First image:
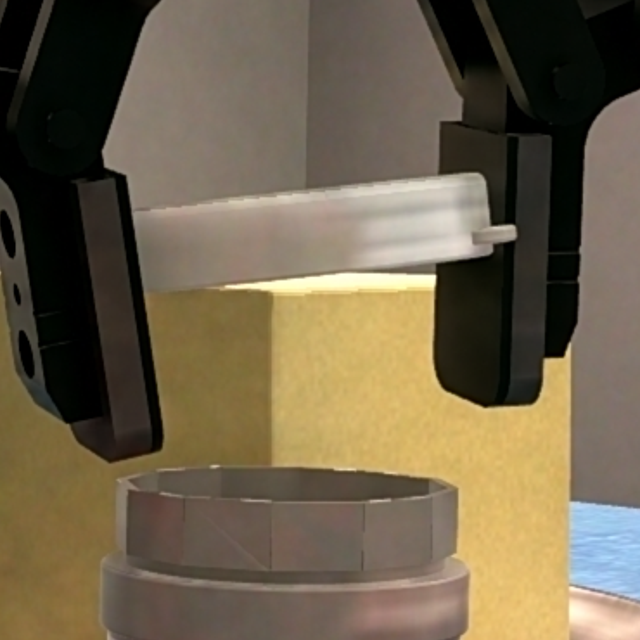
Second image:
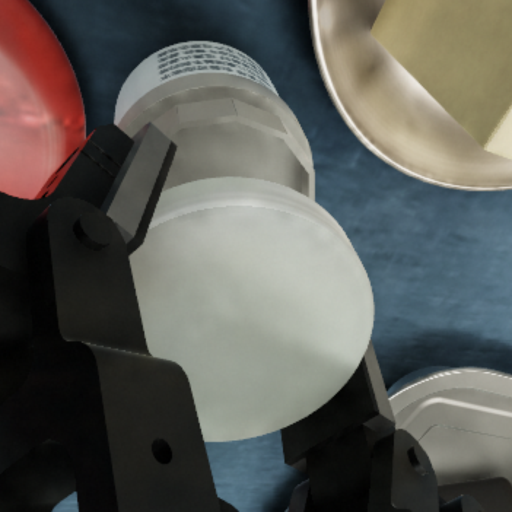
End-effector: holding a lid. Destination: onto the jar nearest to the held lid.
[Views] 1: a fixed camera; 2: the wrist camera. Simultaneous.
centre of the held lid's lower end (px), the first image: (298, 274)
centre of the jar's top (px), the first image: (285, 483)
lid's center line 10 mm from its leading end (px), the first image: (290, 200)
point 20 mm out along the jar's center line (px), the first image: (288, 335)
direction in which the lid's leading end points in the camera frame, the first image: [0.11, 0.99, 0.03]
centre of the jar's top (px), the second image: (218, 207)
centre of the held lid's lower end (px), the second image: (225, 301)
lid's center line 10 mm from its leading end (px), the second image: (230, 334)
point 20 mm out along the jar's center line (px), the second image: (231, 263)
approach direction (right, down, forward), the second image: [-0.18, -0.57, 0.80]
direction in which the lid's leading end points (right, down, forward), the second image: [-0.14, -0.47, 0.87]
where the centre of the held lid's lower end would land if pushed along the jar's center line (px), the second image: (208, 217)
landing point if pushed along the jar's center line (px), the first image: (294, 485)
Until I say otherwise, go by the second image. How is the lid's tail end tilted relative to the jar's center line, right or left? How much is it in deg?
1.1° left
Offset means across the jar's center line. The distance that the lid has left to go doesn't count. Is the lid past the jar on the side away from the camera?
Yes
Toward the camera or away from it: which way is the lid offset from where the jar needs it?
Away
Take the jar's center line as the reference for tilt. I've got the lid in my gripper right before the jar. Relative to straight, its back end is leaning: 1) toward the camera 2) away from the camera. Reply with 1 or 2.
1
